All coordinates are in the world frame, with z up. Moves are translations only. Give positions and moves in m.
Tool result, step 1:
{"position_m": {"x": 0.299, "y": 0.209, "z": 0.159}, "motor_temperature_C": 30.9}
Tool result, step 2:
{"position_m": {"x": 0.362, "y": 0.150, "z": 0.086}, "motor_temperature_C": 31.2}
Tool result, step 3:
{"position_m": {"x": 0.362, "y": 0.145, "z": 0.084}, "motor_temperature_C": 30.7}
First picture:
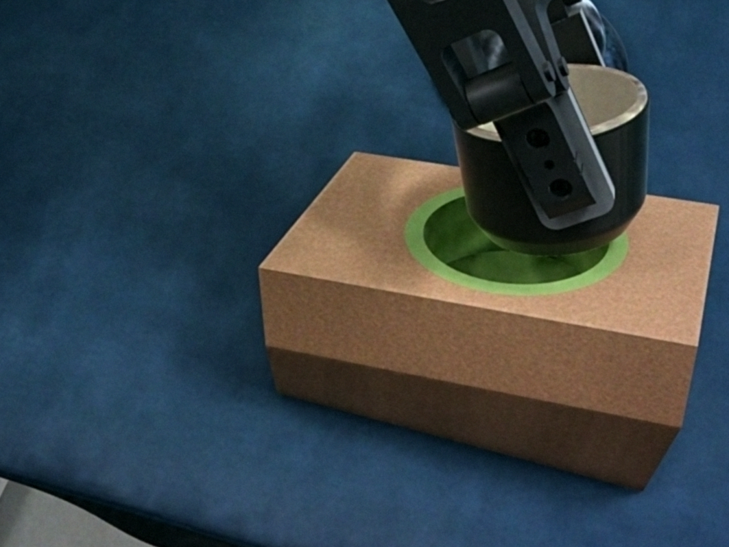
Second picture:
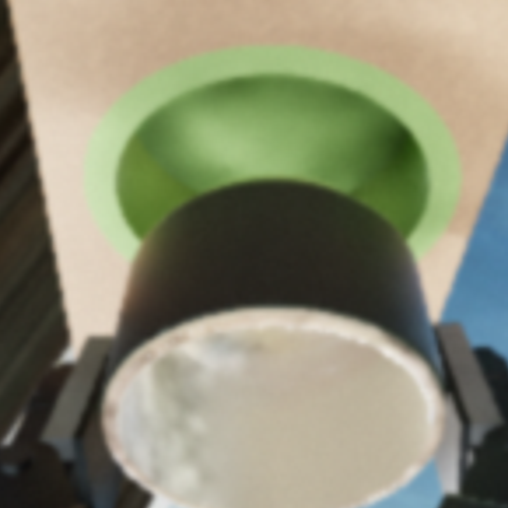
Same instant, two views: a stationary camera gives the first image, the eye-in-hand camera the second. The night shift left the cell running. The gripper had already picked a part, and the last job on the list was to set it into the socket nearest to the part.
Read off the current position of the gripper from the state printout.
{"x": 0.362, "y": 0.145, "z": 0.084}

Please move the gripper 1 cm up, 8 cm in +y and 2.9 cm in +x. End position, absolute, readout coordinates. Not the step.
{"x": 0.391, "y": 0.225, "z": 0.094}

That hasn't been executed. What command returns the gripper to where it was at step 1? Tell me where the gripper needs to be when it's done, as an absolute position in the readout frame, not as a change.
{"x": 0.299, "y": 0.209, "z": 0.159}
